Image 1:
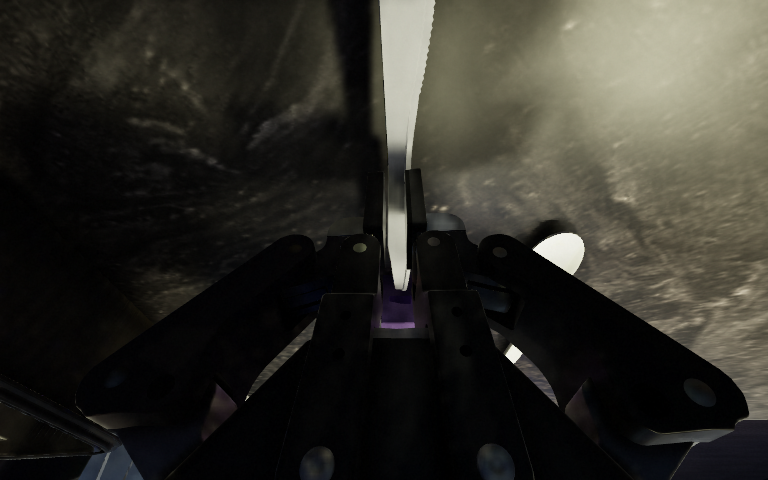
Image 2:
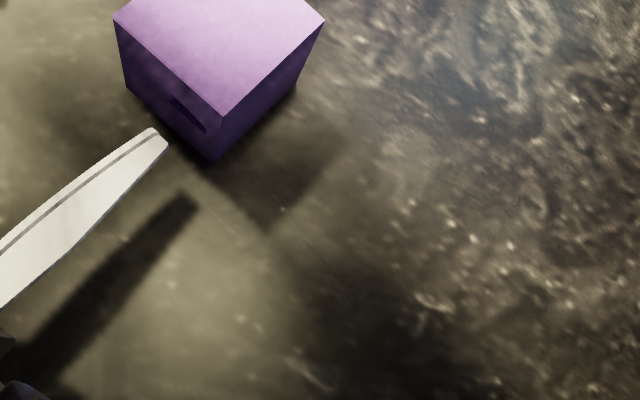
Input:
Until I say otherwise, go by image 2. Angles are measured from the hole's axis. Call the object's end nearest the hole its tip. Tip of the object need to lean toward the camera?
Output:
Yes

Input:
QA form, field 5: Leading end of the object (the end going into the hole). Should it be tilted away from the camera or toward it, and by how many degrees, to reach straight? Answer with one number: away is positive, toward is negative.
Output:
-3°

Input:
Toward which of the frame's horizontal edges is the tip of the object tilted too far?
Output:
Toward the bottom edge

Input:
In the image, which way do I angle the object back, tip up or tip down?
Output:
Tip up

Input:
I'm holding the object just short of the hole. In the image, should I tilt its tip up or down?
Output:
Up
